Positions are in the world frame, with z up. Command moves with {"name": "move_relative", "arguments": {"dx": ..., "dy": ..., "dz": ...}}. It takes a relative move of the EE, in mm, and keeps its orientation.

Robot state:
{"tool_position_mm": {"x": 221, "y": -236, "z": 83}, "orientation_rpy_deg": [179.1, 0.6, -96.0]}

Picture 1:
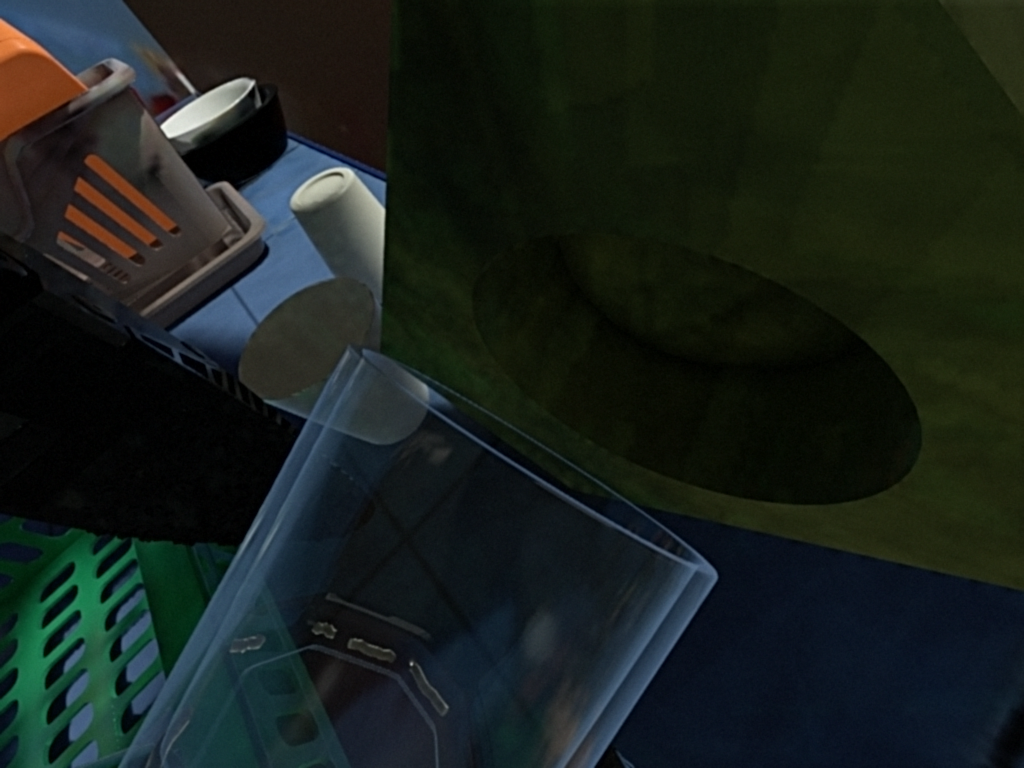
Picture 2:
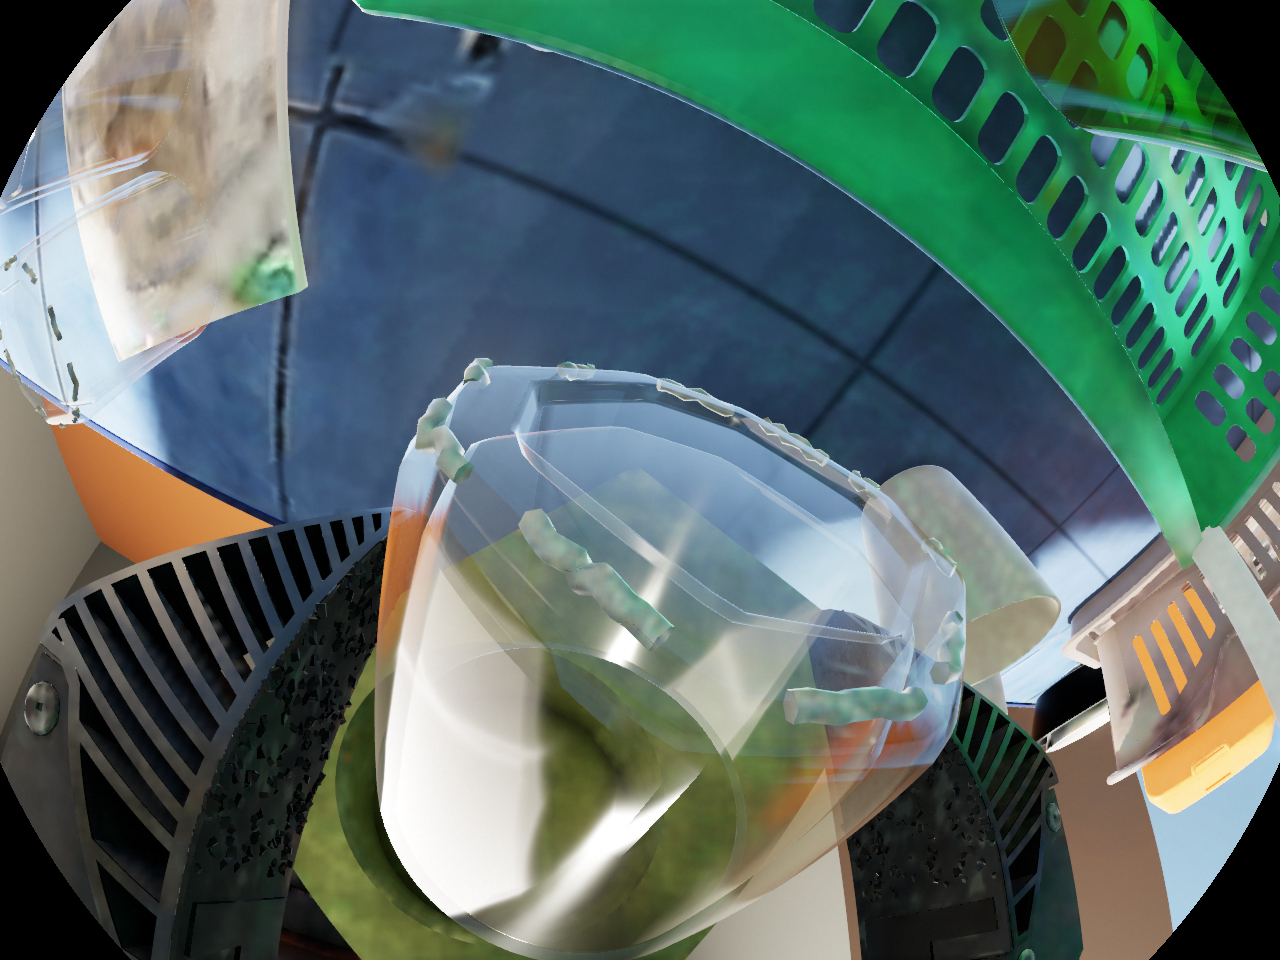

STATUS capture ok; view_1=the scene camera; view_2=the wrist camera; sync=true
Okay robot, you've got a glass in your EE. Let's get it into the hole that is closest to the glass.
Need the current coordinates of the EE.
{"x": 221, "y": -236, "z": 83}
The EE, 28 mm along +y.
{"name": "move_relative", "arguments": {"dx": 0, "dy": 28, "dz": 0}}
